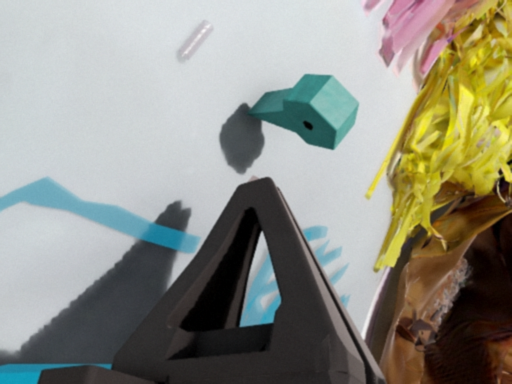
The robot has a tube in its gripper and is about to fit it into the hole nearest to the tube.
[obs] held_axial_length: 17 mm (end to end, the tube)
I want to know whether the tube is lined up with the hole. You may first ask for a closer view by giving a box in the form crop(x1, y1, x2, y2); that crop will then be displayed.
crop(200, 90, 330, 220)
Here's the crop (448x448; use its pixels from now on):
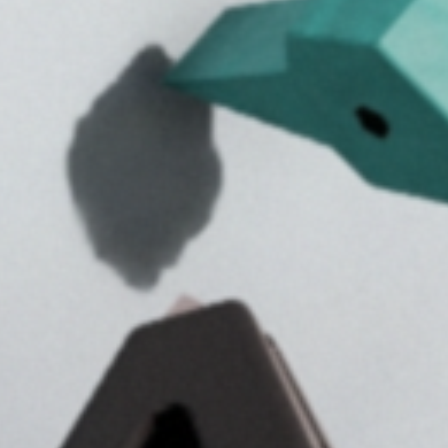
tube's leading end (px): (194, 305)
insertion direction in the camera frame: [0.62, -0.74, 0.26]
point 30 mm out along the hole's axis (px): (225, 301)
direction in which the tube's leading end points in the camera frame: [0.48, -0.82, 0.32]
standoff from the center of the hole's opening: 33.0 mm
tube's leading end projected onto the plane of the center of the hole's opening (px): (358, 109)
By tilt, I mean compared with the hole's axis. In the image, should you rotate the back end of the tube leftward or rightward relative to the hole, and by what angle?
Leftward, 9°
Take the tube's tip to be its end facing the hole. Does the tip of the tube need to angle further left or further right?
Further right
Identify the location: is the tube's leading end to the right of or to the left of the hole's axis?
left
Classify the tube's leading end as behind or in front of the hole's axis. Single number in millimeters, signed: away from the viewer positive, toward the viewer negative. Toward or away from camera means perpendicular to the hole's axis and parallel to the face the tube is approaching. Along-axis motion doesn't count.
-0.3
